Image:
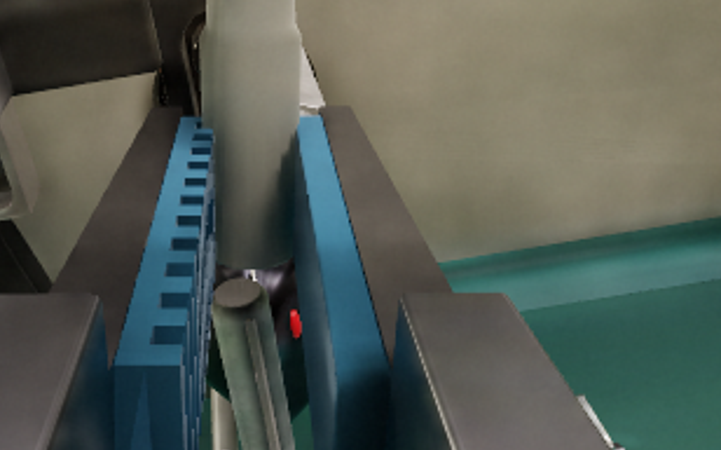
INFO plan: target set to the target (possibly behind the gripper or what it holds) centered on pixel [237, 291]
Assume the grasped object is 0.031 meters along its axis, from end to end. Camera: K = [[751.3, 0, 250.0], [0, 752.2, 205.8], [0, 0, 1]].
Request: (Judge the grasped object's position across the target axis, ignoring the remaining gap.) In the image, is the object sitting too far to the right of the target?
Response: Yes
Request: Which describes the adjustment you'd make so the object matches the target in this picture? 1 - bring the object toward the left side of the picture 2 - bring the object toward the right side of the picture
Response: 1
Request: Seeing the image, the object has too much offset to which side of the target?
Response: The right
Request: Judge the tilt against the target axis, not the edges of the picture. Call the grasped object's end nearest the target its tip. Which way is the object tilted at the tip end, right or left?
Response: Left
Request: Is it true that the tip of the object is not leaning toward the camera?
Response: No
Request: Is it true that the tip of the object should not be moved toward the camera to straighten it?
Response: Yes
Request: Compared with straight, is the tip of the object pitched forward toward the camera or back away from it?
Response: The tip is pitched forward toward the camera.
